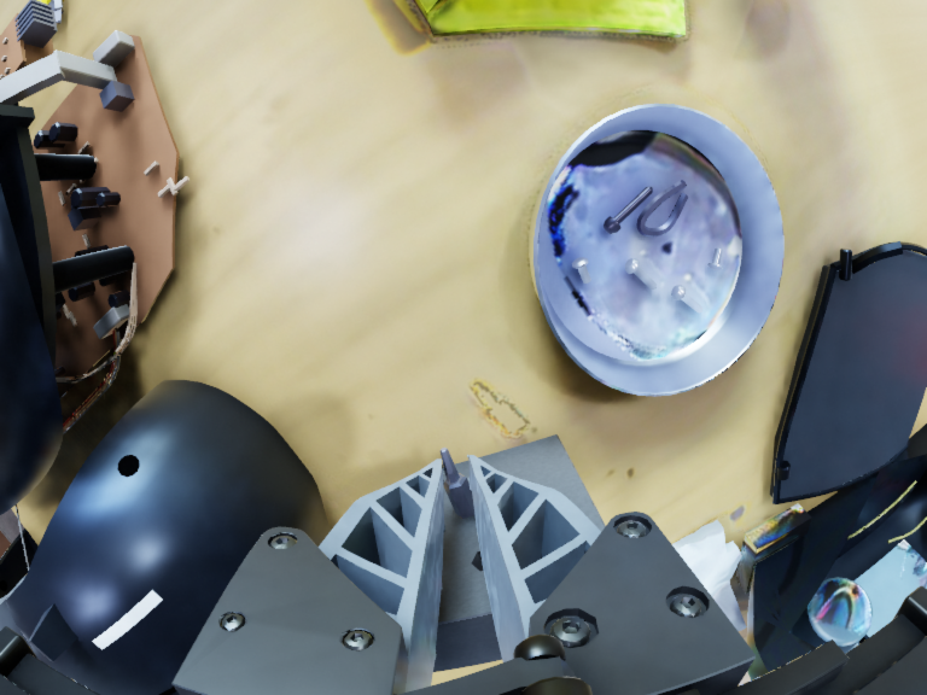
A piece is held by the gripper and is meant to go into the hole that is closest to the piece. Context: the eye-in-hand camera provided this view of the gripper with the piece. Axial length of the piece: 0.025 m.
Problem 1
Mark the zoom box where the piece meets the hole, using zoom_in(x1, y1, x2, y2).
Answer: zoom_in(380, 400, 570, 590)
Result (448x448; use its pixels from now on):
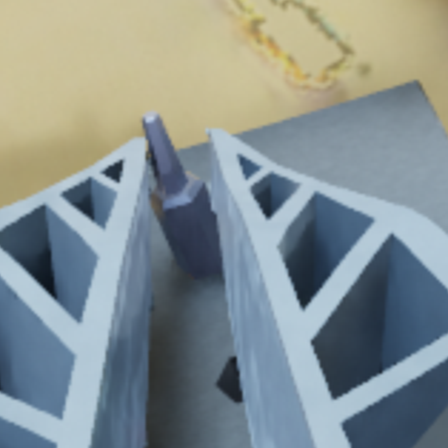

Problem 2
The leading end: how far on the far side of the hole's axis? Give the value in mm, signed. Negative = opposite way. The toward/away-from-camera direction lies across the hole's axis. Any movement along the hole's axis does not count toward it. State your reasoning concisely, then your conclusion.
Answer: Leading end at (207, 263), hole at (250, 376)
Gap along the axis ≈ 0.7 mm
Pushed straight in, it lands at (208, 267)
Its miss has a component of 116.2 px to the far side
Scale that way ≈ 5.59 px/mm
Offset = 116.2 / 5.59 = 20.8 mm
So: 20.8

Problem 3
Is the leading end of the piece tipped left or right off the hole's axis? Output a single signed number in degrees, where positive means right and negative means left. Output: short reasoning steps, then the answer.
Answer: Leading end at (207, 263)
20 mm back along its center line: (157, 145)
If it were straight, that would be at (162, 143)
The difference has a component of 5.4 px left
At about 8.48 px/mm, that's 5.4 / 8.48 = 0.6 mm
Its back end leans asin(0.6 / 20) = 2° that way, so its leading end points right
So: 2
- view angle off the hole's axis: 43°
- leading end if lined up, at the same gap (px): (249, 372)
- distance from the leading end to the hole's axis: 20.8 mm
